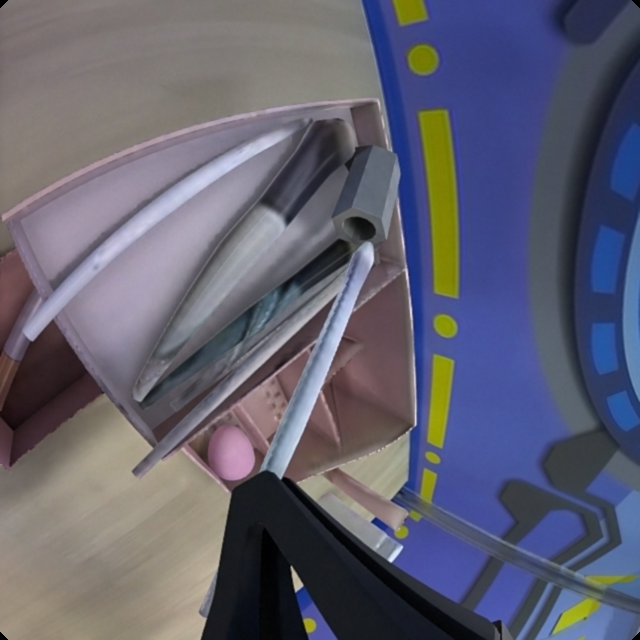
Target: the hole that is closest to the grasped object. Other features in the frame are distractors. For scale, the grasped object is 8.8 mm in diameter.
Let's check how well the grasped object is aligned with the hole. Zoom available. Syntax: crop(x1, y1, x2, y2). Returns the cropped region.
crop(310, 190, 430, 310)
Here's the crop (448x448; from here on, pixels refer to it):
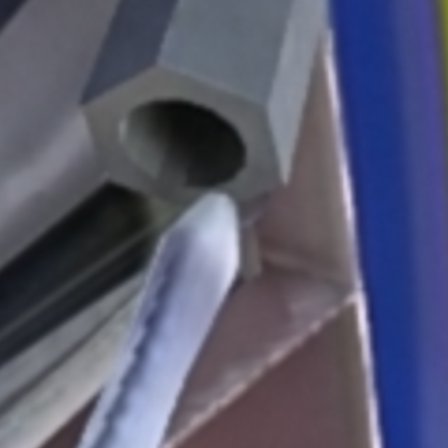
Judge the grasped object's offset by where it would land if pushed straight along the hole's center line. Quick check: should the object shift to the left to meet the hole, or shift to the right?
It should shift to the left.
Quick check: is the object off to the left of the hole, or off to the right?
It's off to the right.
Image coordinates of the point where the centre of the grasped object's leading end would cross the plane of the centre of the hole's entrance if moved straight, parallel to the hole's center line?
(224, 184)
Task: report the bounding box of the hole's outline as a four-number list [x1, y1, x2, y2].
[121, 98, 246, 188]
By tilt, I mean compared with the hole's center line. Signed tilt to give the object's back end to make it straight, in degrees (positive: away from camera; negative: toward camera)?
+4°
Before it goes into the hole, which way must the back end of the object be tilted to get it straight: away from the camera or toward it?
The back end must be tilted 4° away from the camera.
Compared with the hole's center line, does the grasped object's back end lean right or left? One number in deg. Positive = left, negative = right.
+6
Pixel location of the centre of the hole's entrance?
(183, 145)
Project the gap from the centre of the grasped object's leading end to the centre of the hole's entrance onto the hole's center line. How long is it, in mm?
3.2 mm
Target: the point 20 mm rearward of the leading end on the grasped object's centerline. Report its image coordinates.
(163, 339)
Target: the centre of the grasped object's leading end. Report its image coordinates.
(219, 205)
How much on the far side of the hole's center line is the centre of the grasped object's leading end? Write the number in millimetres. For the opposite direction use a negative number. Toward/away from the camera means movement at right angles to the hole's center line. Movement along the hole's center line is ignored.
+4.5
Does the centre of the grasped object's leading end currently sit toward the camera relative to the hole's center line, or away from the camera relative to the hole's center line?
Away
